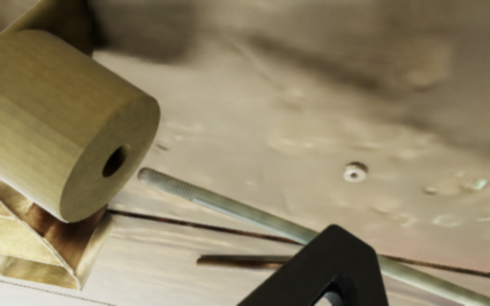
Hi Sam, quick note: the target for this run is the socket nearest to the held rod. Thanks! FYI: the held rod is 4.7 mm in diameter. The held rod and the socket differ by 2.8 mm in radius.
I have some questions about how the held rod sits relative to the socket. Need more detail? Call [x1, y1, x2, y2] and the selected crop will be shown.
[90, 110, 230, 250]
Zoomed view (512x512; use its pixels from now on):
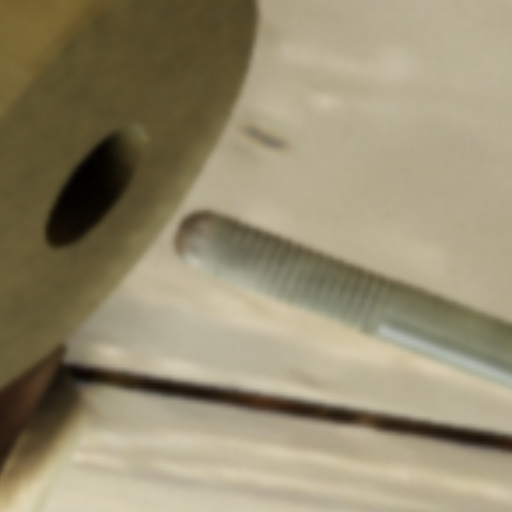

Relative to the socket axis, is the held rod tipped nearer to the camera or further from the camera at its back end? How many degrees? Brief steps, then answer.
If it were straight, the held rod would be seen about 74° from end-on
It's seen about 82° from end-on
Its back end leans 82 - 74 = 8° further from the camera, so its leading end points nearer to the camera
So: 8° further

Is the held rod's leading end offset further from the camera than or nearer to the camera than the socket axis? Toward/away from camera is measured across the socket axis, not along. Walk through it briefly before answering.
Leading end at (179, 230), socket at (97, 186)
Gap along the axis ≈ 5.5 mm
Pushed straight in, it lands at (117, 190)
Its miss has a component of 19.0 px further from the camera
Scale that way ≈ 4.93 px/mm
Offset = 19.0 / 4.93 = 3.9 mm
So: Further

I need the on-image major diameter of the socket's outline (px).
150

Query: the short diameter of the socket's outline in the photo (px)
53

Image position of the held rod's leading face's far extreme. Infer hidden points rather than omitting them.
(182, 234)

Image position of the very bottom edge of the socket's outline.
(51, 247)

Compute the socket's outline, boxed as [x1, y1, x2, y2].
[45, 124, 145, 247]

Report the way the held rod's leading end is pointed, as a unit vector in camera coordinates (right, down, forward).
[-0.92, -0.37, -0.10]

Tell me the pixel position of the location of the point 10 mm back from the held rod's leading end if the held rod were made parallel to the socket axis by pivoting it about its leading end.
(292, 305)
